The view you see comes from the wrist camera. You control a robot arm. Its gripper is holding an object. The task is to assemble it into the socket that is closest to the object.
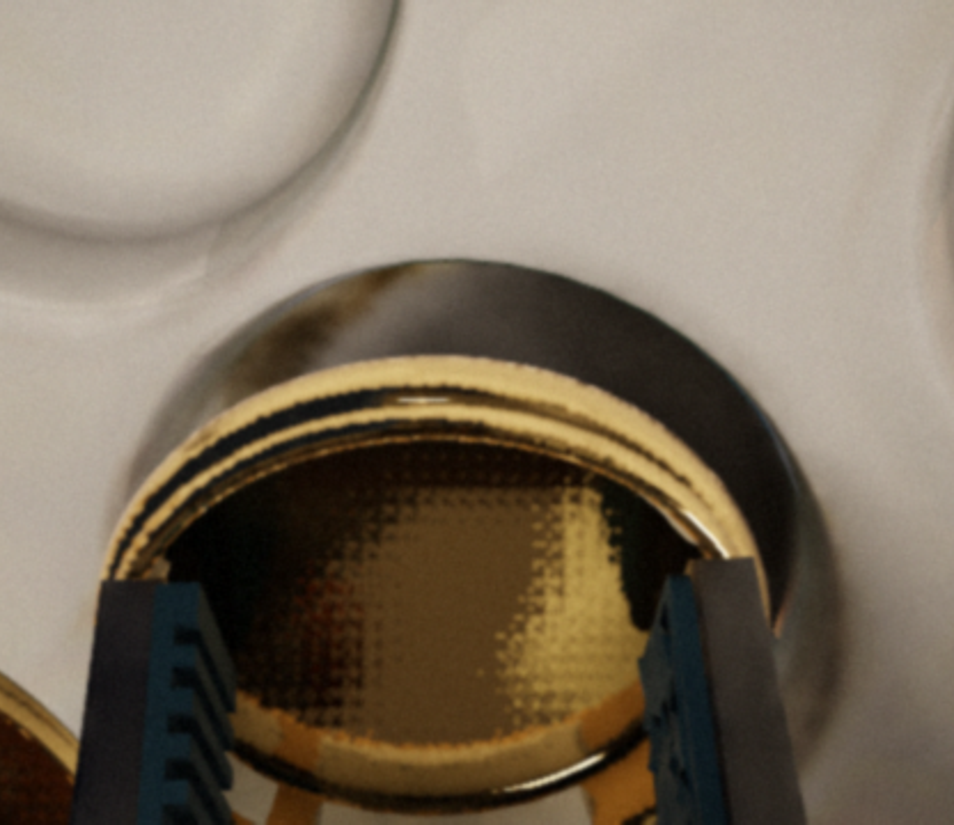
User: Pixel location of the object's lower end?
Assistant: (431, 609)
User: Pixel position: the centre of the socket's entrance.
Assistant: (463, 610)
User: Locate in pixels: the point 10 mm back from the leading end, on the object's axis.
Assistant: (432, 680)
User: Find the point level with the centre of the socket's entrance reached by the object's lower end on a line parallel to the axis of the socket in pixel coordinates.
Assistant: (455, 547)
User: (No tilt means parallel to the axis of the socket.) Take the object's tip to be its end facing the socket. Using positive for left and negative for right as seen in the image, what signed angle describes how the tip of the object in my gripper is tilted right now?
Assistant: 15°
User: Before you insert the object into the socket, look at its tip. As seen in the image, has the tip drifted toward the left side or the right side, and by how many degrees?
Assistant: The left side, 15 degrees
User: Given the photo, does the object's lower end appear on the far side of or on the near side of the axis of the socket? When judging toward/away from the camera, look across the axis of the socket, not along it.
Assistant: near side
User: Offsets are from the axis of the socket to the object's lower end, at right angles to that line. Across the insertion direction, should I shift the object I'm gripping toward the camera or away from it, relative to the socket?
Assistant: I should shift it away from the camera.
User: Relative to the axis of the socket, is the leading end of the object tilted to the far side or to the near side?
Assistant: near side
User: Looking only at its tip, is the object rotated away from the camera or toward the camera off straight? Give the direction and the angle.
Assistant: Toward the camera, 6°
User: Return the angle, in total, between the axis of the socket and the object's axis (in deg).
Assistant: 16°
